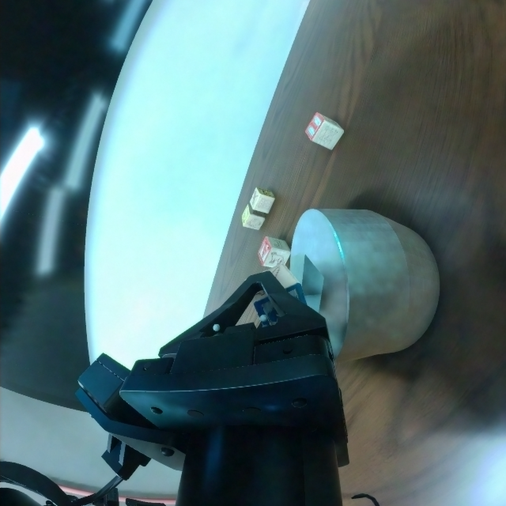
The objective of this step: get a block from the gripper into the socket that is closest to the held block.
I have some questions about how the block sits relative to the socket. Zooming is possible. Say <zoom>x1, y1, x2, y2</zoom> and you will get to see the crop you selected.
<zoom>210, 200, 350, 340</zoom>
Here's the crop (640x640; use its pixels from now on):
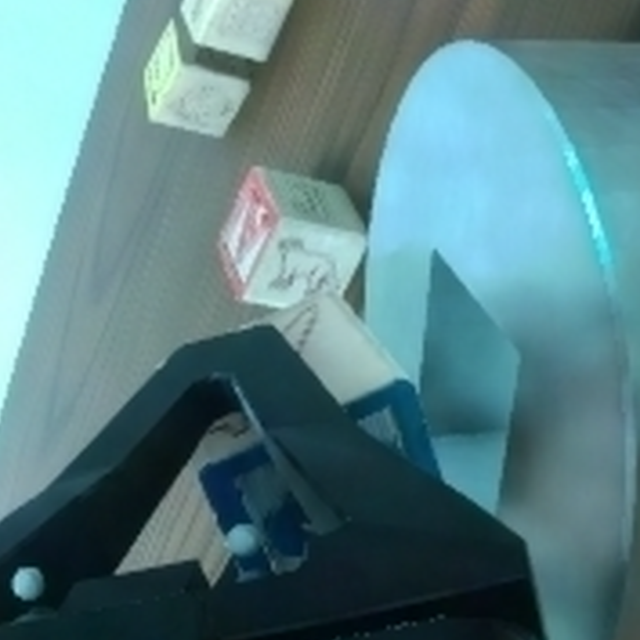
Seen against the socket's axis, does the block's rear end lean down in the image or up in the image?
down
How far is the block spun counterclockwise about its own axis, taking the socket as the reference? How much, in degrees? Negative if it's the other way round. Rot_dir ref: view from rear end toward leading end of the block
2
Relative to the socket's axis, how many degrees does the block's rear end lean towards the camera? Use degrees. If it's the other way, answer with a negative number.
-7
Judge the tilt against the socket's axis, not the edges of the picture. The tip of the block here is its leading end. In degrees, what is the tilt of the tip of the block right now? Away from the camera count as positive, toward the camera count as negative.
-7°
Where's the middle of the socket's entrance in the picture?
(459, 403)
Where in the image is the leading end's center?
(398, 410)
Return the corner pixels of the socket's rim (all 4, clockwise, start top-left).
(432, 245), (520, 354), (484, 572), (412, 440)
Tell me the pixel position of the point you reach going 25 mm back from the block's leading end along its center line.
(239, 482)
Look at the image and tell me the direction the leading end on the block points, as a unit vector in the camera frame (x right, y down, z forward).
[0.92, -0.39, 0.07]
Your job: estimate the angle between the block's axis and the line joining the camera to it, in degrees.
80 degrees
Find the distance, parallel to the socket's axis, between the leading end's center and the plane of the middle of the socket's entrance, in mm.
9 mm
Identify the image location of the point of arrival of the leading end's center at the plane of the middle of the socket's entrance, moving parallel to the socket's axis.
(460, 405)
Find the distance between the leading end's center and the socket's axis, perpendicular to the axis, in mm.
0 mm
